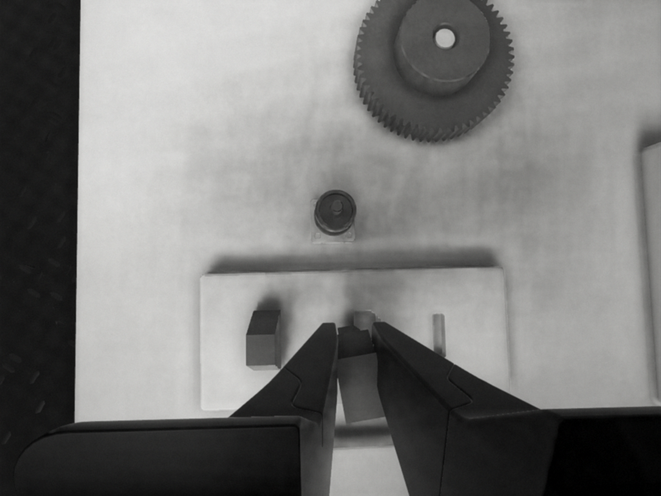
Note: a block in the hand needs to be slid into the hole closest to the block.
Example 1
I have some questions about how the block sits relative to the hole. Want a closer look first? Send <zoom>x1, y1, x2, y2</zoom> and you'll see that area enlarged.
<zoom>290, 290, 410, 410</zoom>
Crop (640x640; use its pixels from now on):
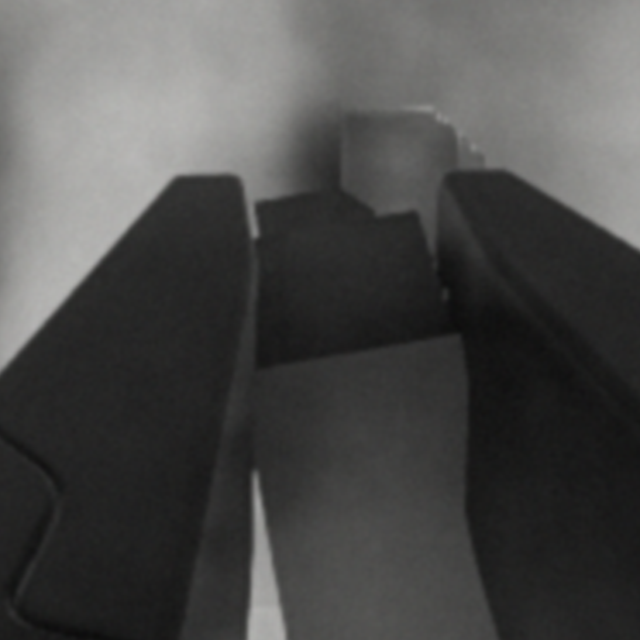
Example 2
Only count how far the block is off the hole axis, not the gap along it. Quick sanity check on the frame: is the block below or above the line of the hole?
Below
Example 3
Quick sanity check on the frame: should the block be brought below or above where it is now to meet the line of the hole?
Above
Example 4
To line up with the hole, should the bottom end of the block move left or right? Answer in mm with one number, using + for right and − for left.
6
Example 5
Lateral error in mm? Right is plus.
-6 mm
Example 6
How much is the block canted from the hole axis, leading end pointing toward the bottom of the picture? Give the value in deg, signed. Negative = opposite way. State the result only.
-14
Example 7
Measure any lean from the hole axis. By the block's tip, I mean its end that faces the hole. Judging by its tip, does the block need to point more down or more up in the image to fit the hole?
down
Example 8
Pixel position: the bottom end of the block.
[330, 302]
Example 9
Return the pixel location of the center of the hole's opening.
[410, 240]
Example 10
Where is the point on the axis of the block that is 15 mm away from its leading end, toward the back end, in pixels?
[355, 419]
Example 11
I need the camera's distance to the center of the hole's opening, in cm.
13.2 cm
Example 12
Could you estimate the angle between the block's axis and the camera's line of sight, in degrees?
28°
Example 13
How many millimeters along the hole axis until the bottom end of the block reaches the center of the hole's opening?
Can't tell exactly when looking along the axis: probably 0 to 8 mm. A look from the side would help.
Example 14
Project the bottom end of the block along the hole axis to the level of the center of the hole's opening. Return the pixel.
[326, 294]
